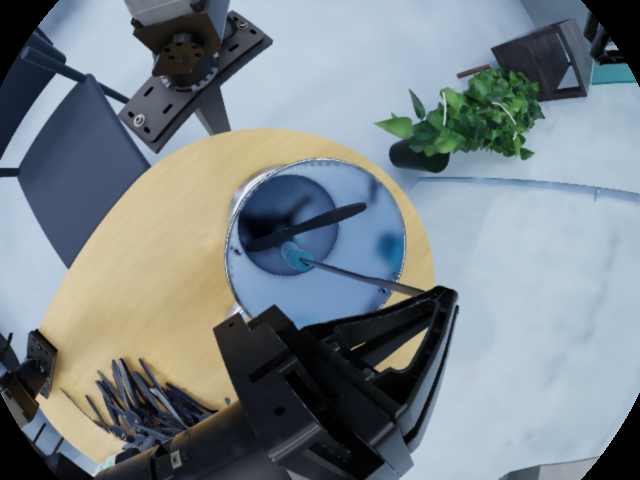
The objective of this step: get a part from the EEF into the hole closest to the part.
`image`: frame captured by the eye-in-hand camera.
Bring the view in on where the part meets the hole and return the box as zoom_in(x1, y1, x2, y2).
zoom_in(270, 210, 370, 310)
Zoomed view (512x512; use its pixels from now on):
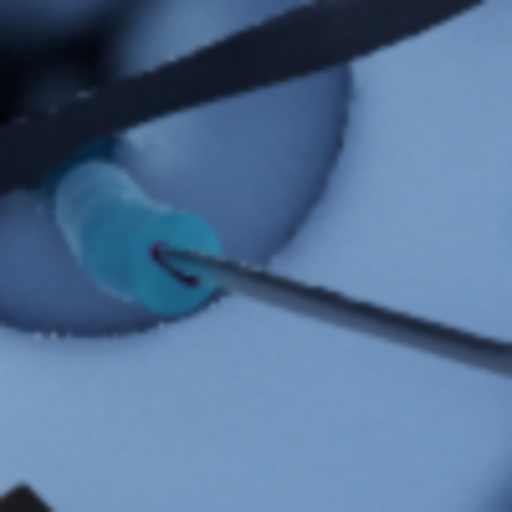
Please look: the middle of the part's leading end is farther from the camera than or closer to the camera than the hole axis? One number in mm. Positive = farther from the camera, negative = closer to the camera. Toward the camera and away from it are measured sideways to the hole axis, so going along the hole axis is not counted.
-2.7
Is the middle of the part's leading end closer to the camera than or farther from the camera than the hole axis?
closer
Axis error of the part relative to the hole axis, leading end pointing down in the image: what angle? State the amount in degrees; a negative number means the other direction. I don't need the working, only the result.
+1.1
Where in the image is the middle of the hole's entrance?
(176, 264)
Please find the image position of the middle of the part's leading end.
(168, 256)
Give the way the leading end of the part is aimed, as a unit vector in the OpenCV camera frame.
[-0.56, -0.09, 0.82]
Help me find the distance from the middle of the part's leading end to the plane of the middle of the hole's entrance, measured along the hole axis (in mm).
0.7 mm
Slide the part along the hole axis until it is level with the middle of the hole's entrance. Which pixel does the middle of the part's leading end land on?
(167, 256)
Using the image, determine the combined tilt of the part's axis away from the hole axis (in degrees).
1.4°
